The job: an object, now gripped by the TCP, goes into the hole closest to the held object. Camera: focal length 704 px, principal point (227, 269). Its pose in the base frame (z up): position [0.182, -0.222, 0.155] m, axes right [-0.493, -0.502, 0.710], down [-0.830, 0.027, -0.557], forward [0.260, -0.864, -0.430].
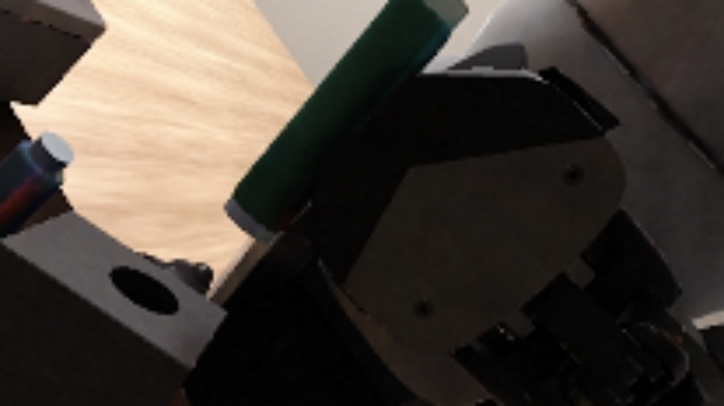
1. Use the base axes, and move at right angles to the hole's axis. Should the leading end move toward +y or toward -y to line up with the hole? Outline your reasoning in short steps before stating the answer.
Move to the right ≈ -12.5 mm, along [-0.84, -0.45, 0.29]
Move away from the viewer ≈ -2.7 mm, along [0.43, -0.89, -0.15]
y: -12.5 × -0.45 + -2.7 × -0.89 = 8.0 mm
=> +y

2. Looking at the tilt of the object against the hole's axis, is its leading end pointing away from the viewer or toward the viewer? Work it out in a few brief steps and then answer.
If it were straight, the object would be seen about 75° from end-on
It's seen about 79° from end-on
Its tail end leans 79 - 75 = 4° away from the viewer, so its leading end points toward the viewer
=> Toward

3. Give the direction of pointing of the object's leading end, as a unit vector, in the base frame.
[-0.23, 0.11, -0.97]

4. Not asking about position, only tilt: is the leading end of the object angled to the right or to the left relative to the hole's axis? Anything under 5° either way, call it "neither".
Left

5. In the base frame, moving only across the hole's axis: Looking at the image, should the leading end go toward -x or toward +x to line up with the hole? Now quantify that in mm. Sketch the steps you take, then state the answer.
Move to the right ≈ -12.5 mm, along [-0.84, -0.45, 0.29]
Move away from the viewer ≈ -2.7 mm, along [0.43, -0.89, -0.15]
x: -12.5 × -0.84 + -2.7 × 0.43 = 9.3 mm
=> +x, 9.3 mm

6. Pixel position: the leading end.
(245, 225)

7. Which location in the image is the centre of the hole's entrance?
(145, 290)

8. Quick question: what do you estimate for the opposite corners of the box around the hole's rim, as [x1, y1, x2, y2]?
[110, 266, 179, 315]

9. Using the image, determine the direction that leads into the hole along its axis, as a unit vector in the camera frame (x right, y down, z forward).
[-0.51, 0.80, 0.32]

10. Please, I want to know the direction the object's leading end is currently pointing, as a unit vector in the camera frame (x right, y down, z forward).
[-0.63, 0.73, 0.26]

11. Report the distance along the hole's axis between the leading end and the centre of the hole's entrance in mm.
27.0 mm

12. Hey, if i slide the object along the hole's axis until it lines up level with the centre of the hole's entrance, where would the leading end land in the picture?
(190, 312)
